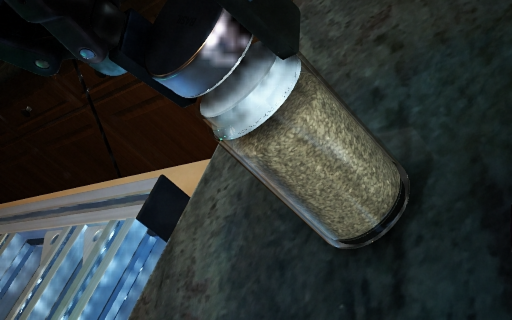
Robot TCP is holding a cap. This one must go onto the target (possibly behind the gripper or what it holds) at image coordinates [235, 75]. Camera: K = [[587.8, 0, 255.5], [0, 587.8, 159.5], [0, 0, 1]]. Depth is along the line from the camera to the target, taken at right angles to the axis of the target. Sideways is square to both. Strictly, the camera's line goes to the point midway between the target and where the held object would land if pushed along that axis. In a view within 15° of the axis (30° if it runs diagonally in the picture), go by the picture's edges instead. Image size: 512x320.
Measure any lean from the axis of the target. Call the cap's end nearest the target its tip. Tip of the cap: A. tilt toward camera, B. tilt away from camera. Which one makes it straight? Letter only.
A

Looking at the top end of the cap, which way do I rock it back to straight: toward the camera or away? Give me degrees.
Away from the camera, 11.9°

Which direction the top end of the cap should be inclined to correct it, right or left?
It should be inclined to the right.

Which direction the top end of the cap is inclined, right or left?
It is inclined to the left.

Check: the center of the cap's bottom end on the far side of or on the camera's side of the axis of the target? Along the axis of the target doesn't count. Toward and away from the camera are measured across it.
Far side

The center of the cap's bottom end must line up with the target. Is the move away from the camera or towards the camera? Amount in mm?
Towards, 8.3 mm
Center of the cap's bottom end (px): x=213, y=42
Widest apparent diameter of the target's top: 114 px
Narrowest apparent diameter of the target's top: 41 px
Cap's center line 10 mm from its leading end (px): x=192, y=27
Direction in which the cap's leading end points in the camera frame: [0.68, 0.39, 0.62]
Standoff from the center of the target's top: 11.3 mm
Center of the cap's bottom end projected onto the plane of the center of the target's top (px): x=234, y=64
